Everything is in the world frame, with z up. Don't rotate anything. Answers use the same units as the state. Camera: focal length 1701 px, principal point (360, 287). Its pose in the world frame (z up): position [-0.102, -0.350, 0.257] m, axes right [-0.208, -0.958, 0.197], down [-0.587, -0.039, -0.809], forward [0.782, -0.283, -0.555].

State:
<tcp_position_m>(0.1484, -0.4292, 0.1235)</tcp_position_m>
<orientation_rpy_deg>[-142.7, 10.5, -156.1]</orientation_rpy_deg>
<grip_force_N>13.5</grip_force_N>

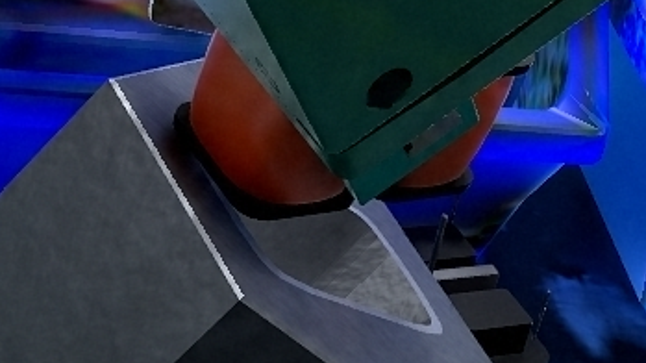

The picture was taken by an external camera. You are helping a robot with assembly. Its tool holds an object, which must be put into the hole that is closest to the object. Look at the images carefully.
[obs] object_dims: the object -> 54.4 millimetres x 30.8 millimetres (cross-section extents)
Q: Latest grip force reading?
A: 13.5 N

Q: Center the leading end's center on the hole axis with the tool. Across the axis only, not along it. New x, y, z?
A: (0.1444, -0.4381, 0.1175)
